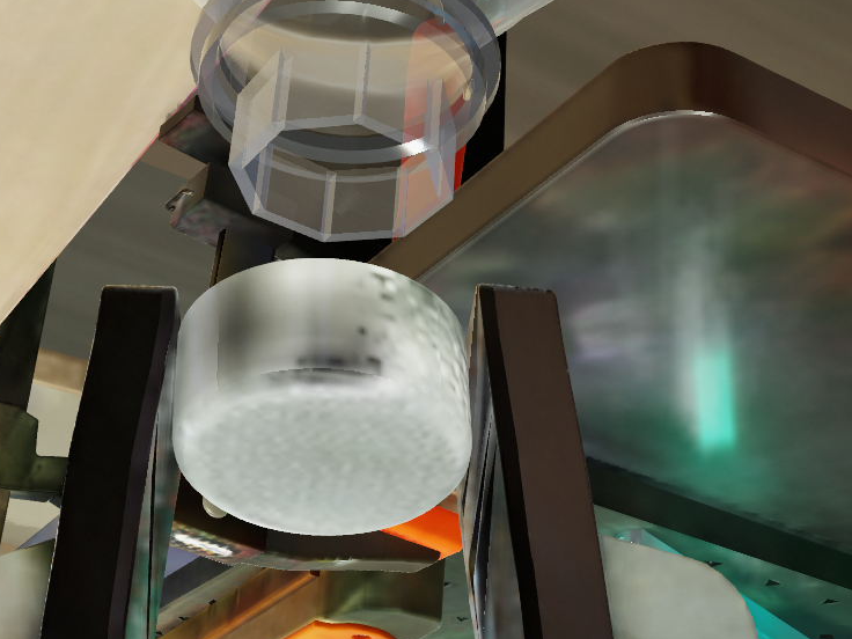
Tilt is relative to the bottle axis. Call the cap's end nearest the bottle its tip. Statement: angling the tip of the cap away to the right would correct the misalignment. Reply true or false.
true
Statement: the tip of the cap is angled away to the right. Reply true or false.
false
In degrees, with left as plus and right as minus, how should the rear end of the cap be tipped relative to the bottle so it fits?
+4°
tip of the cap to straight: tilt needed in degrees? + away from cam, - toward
-8°
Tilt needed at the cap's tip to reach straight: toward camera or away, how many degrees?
Toward, 8°
